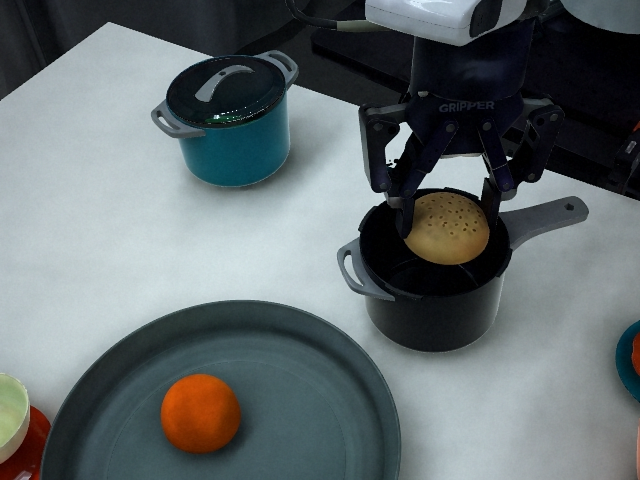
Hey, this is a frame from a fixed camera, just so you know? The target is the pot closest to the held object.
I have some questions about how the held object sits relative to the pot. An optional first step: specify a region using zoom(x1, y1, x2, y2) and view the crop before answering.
zoom(300, 90, 570, 360)
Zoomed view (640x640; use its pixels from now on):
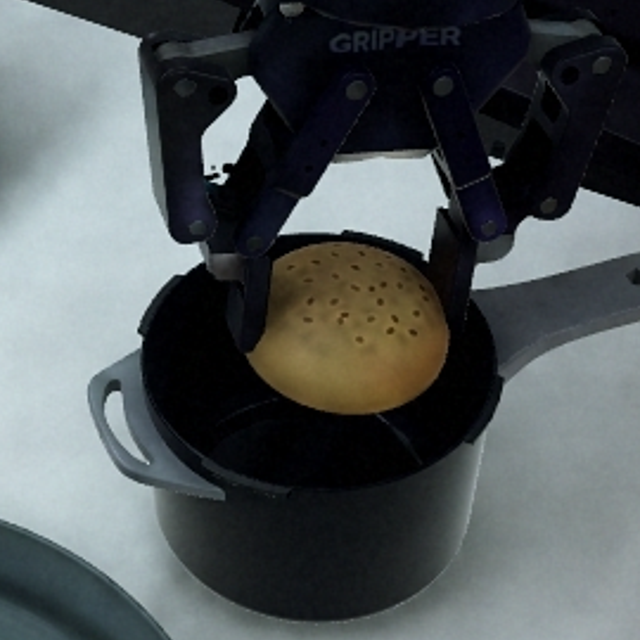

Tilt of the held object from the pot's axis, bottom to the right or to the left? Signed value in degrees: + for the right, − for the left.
-5

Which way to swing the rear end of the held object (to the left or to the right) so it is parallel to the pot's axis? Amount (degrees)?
left, 5°

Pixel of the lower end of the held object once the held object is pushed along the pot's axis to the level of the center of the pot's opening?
(342, 346)

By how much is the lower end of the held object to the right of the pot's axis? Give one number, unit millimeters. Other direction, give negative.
+7.8

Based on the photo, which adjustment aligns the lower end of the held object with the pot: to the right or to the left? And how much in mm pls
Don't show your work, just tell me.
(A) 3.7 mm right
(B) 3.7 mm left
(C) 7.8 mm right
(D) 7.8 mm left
D

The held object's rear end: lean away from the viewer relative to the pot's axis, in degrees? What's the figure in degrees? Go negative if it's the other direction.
+1

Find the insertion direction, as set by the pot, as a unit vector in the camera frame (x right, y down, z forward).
[0.07, 0.67, 0.73]

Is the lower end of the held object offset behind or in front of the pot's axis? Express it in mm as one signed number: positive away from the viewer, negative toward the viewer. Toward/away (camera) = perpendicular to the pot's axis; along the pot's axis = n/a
+4.8

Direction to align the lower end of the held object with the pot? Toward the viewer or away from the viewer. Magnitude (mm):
toward, 4.8 mm

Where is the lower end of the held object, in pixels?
(342, 337)

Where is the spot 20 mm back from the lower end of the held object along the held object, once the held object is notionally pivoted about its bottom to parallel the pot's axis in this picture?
(345, 294)
